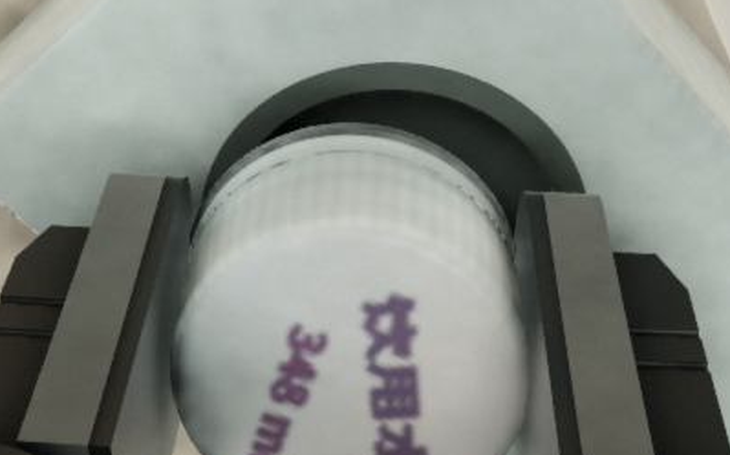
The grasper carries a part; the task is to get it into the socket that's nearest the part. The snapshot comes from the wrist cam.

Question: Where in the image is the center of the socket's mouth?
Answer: (393,234)
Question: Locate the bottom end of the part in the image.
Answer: (351,276)
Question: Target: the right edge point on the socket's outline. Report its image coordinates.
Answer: (559,246)
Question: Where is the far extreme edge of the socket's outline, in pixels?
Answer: (382,359)
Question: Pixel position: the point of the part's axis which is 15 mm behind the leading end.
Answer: (344,359)
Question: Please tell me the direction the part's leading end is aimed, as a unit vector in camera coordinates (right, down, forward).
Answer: [0.06, -0.45, 0.89]
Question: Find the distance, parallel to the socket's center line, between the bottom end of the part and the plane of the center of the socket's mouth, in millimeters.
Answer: 9.6 mm
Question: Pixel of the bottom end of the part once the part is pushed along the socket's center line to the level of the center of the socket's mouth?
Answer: (356,218)
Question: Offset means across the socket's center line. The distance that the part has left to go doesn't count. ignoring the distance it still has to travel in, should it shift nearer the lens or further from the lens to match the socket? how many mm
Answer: further from the lens, 1.6 mm
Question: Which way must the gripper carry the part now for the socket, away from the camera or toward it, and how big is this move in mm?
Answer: Away from the camera, 1.6 mm.
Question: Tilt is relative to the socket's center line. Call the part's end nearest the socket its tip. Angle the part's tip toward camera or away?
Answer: toward
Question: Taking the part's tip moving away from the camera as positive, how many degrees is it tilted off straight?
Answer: 9.0°
